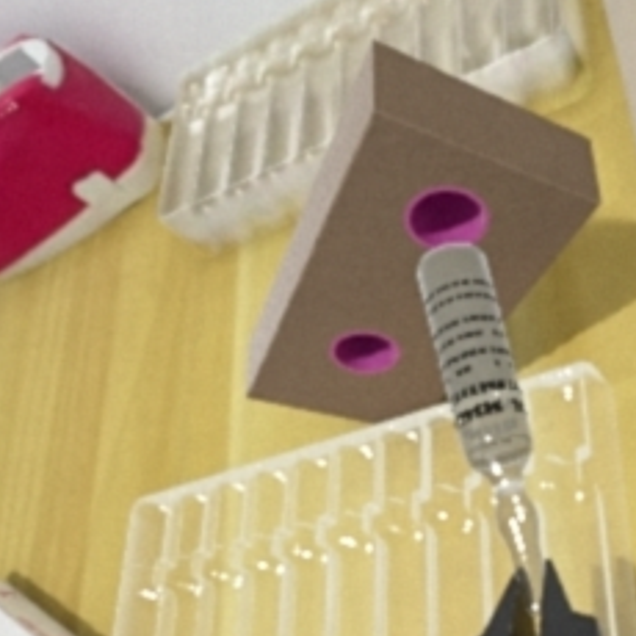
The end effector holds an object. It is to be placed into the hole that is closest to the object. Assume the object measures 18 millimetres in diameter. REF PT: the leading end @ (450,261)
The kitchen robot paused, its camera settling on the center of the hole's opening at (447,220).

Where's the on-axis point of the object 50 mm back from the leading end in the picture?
(497,443)

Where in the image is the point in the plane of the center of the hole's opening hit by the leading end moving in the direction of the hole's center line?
(448,238)

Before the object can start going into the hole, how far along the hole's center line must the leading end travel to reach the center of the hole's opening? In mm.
7.6 mm

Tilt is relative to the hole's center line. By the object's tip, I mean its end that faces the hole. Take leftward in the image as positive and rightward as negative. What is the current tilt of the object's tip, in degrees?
9.9°

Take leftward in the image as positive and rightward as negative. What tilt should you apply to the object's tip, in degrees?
-9.9°

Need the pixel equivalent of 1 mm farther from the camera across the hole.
3.0

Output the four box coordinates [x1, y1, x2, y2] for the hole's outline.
[409, 190, 484, 247]

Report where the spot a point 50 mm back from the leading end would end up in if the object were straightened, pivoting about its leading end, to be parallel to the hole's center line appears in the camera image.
(461,430)

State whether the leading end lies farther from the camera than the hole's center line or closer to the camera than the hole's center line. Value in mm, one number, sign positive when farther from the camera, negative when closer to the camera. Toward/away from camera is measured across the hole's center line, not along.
+6.1

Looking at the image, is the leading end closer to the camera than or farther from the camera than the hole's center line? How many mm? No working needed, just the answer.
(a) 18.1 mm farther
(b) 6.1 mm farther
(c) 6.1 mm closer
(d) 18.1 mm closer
b

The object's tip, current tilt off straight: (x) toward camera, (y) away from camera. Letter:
x
